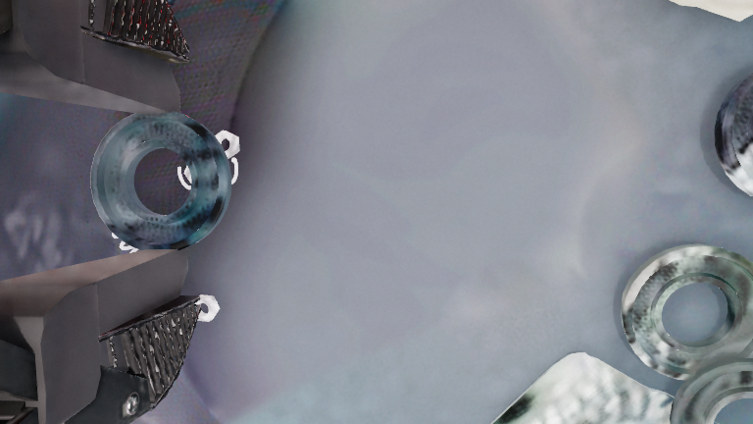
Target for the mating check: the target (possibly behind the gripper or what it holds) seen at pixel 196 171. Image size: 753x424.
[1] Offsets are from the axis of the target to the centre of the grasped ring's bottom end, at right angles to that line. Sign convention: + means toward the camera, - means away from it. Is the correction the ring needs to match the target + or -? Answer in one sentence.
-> The correction is +.
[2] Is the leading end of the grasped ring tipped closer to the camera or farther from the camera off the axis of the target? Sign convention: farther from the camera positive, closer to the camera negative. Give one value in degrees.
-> 1
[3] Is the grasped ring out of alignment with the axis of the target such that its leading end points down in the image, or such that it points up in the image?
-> Down
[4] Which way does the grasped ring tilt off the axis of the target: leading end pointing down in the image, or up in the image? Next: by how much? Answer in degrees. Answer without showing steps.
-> 2 degrees down
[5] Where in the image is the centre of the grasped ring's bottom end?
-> (165, 181)
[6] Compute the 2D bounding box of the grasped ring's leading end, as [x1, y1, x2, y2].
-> [100, 112, 232, 249]
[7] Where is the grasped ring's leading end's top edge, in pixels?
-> (162, 111)
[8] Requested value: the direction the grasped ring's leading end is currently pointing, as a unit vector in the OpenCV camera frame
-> [0.10, -0.05, 0.99]
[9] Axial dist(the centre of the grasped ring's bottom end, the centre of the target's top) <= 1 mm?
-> No
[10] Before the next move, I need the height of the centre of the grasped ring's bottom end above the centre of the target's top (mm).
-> 6
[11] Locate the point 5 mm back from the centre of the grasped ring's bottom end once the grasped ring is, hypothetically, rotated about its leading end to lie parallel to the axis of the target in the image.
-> (158, 181)
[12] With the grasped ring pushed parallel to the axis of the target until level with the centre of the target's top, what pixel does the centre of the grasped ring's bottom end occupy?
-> (174, 181)
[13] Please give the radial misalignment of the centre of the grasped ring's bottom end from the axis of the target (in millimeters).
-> 9
